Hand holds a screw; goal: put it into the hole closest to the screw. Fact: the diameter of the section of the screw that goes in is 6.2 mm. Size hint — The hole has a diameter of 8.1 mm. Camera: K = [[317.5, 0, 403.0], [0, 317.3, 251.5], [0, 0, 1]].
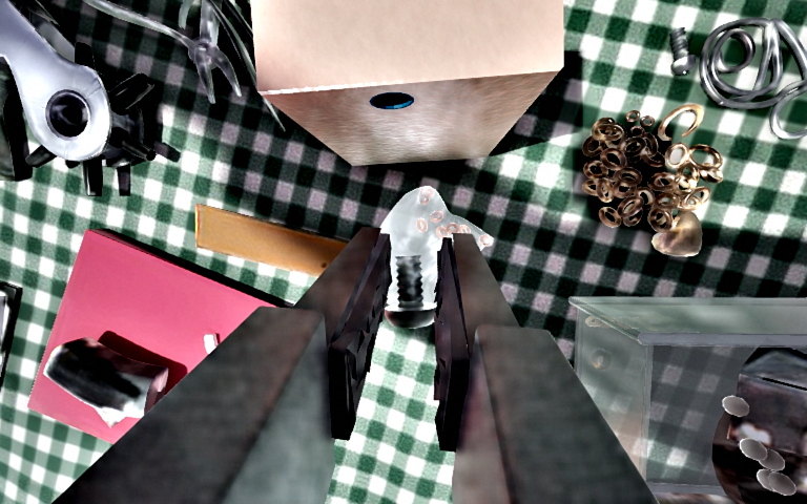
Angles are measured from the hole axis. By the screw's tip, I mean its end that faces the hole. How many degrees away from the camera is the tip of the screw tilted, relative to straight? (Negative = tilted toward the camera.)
5°
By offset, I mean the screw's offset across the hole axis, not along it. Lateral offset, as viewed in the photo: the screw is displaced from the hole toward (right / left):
Right
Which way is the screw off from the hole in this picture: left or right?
right
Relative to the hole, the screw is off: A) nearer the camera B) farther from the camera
B
